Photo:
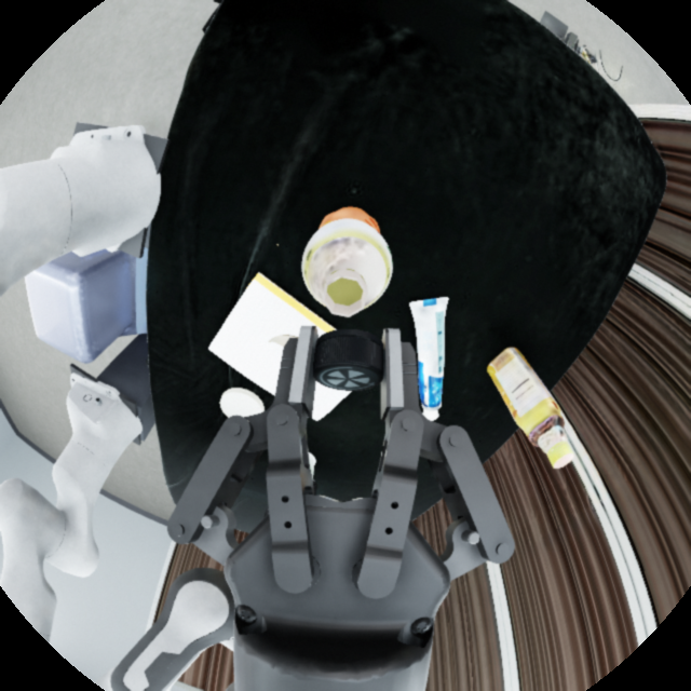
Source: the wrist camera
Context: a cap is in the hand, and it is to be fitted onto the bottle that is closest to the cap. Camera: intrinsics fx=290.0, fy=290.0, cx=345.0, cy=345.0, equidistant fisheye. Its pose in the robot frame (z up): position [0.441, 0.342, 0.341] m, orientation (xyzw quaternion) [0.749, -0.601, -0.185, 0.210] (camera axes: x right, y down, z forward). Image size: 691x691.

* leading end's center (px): [349, 347]
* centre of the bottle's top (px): [344, 296]
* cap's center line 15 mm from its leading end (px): [348, 376]
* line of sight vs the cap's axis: 61°
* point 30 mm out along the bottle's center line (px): [343, 321]
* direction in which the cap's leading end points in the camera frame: [0.05, -0.87, 0.49]
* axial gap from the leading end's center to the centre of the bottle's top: 36.4 mm
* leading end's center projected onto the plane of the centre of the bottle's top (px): [350, 312]
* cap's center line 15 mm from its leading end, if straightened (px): [349, 366]
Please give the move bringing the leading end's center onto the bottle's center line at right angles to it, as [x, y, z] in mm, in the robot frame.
[8.9, 5.2, 0.0]
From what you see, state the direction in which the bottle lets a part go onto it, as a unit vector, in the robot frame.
[0.00, 0.00, -1.00]
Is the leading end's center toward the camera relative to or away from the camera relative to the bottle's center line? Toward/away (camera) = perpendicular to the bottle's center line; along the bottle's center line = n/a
away
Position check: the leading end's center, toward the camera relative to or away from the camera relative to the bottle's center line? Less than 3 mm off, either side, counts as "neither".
away
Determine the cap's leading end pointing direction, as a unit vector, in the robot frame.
[0.46, 0.07, -0.88]
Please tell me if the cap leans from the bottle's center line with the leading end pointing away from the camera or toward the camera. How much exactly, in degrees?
toward, 28°
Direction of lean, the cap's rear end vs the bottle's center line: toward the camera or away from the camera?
away
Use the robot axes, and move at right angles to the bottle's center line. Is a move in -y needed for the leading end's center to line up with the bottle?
no
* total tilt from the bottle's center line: 28°
